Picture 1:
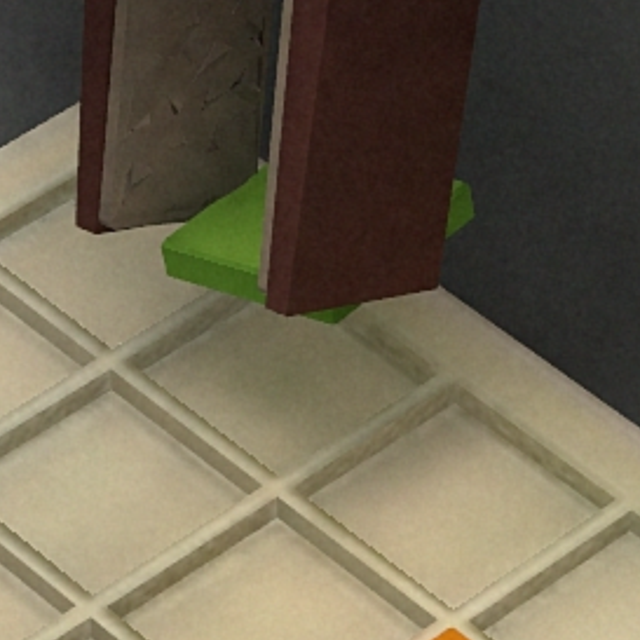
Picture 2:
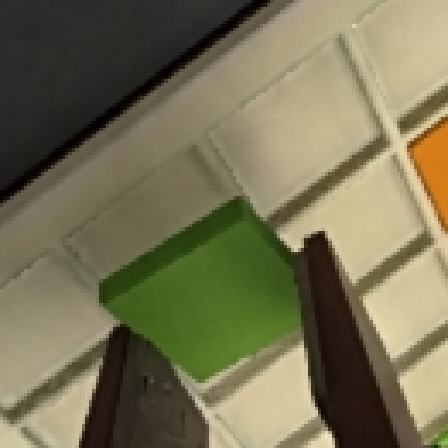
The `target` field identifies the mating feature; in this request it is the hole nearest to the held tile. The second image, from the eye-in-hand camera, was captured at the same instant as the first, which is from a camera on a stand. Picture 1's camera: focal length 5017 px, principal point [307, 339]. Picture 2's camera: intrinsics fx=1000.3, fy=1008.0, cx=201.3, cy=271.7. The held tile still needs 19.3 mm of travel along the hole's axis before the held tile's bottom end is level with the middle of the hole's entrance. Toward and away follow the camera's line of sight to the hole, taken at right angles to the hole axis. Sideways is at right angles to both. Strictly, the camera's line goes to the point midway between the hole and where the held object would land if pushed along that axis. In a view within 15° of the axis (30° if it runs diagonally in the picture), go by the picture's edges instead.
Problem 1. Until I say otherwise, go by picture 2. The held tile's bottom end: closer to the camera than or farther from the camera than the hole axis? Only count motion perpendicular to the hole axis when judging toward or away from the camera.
Closer
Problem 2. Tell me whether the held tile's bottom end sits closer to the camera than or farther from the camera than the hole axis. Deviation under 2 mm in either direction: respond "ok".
Closer
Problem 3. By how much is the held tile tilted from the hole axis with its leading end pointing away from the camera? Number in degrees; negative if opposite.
0
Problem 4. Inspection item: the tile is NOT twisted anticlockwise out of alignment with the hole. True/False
False
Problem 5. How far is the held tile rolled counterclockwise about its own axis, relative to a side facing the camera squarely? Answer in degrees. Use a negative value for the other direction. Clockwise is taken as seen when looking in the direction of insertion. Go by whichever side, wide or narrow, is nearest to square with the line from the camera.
26
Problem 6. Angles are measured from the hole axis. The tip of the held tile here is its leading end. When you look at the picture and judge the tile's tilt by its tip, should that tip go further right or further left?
The tip should go further left.
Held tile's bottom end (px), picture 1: [320, 245]
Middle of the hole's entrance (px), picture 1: [283, 365]
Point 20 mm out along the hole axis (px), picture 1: [283, 242]
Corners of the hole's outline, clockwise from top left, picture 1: [124, 359], [291, 257], [442, 371], [275, 479]
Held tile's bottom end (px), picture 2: [215, 286]
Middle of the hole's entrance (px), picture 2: [166, 241]
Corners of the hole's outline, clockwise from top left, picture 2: [61, 239], [196, 142], [261, 242], [139, 329]
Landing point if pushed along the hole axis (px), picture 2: [170, 219]
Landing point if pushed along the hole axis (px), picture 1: [319, 363]
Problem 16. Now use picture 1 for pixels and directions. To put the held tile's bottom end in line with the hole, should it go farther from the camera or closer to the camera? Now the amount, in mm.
Closer, 0.3 mm
